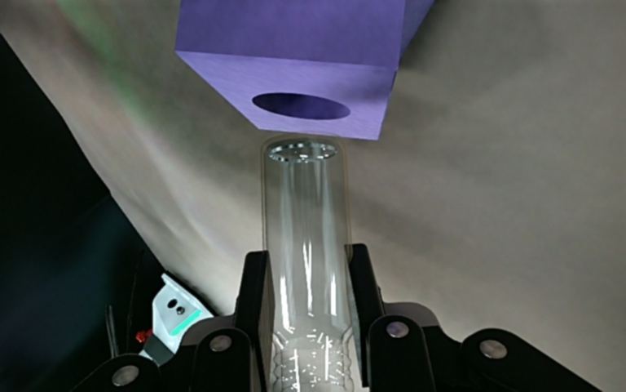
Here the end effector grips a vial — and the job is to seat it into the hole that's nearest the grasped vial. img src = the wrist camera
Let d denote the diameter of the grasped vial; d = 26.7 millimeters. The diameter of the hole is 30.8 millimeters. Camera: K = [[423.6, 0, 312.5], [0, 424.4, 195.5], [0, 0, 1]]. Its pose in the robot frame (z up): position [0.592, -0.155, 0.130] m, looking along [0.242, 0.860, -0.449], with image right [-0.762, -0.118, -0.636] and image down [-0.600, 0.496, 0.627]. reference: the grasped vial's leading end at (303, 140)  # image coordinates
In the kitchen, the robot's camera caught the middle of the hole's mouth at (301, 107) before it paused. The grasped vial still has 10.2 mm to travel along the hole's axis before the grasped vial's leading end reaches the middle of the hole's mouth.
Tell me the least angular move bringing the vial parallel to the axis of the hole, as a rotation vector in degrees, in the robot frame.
[-2, 8, -7]
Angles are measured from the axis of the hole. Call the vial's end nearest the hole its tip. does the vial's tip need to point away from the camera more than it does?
no
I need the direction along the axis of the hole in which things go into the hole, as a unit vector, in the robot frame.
[0.52, -0.47, -0.71]
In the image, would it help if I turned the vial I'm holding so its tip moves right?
Yes
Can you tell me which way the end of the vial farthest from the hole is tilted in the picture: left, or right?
Right
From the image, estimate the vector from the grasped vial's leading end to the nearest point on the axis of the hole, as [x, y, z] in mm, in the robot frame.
[1.4, 0.0, 1.0]
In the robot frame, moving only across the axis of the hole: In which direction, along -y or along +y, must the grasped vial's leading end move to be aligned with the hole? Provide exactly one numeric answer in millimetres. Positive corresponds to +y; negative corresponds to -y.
0.0
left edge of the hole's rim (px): (252, 101)
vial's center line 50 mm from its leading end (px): (309, 305)
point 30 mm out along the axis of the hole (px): (290, 203)
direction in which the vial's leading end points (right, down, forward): [-0.04, -0.99, 0.13]
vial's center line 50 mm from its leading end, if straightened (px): (284, 302)
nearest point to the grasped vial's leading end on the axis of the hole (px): (297, 140)
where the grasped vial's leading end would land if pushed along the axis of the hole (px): (306, 108)
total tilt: 10°
